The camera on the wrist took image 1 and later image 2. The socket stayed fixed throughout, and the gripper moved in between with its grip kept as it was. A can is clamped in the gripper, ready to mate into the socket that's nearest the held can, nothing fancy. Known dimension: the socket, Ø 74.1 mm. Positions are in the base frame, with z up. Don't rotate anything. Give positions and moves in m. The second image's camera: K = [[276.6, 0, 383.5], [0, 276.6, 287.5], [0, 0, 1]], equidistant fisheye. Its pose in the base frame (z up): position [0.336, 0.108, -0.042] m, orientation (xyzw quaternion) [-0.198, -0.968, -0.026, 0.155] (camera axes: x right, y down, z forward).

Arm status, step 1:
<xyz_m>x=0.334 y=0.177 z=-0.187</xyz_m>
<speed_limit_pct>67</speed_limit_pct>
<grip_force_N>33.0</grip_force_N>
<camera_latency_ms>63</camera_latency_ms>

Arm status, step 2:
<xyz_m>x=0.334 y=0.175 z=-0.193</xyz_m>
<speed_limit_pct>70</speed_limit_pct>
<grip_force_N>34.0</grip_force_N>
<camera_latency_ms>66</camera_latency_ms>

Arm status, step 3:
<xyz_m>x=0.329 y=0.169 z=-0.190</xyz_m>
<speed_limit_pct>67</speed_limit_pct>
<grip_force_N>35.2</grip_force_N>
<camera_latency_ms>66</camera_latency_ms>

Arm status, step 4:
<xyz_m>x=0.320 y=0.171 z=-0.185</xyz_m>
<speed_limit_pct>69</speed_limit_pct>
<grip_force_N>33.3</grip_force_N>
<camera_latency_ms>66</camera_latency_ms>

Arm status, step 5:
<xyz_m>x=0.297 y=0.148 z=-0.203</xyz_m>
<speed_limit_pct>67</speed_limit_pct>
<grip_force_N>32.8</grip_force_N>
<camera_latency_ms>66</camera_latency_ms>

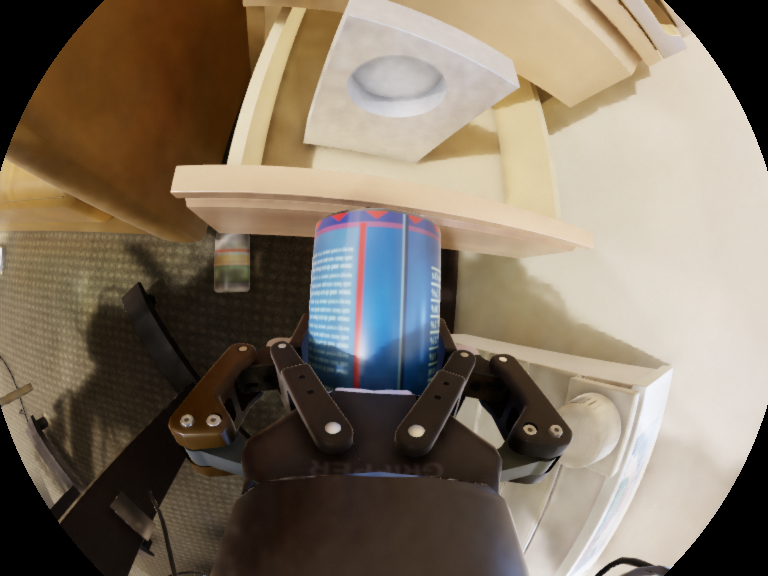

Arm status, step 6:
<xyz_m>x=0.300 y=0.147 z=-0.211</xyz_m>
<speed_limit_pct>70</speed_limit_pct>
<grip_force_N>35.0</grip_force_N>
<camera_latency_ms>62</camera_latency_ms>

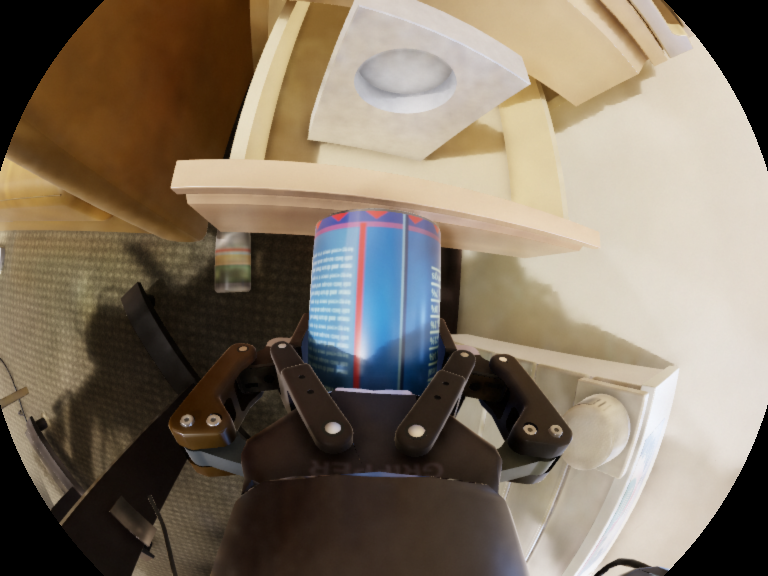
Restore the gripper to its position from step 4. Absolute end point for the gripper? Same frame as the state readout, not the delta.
x=0.320 y=0.171 z=-0.185
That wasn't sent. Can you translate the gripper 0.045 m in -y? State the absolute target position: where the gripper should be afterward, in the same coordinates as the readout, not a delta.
x=0.300 y=0.102 z=-0.211
